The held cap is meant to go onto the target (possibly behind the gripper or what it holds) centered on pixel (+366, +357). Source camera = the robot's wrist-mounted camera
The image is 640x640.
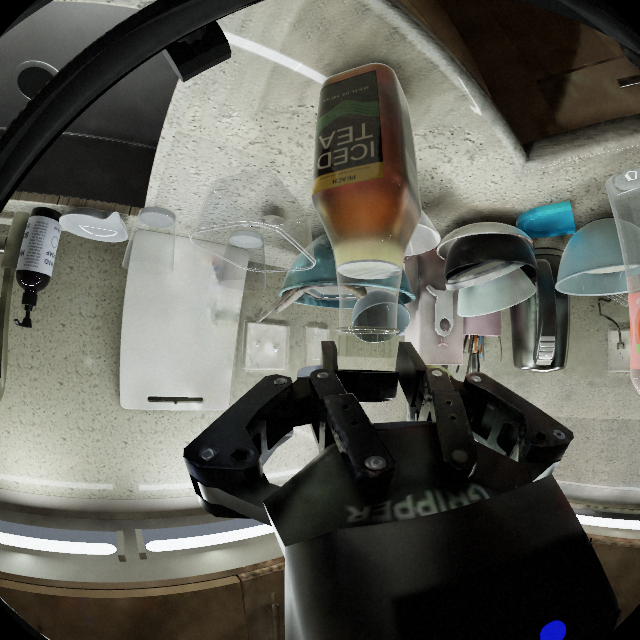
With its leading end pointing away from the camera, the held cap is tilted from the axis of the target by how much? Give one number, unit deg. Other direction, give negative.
2

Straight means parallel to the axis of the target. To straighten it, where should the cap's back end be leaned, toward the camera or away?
It should be leaned away from the camera.

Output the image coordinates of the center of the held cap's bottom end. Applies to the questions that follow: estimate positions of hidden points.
(365, 370)

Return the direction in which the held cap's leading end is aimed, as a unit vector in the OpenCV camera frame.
[0.05, -0.99, 0.13]

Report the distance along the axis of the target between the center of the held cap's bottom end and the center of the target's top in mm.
8 mm

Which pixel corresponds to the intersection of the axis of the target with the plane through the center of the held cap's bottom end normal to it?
(365, 370)

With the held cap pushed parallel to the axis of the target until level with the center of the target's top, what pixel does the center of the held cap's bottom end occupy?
(365, 357)
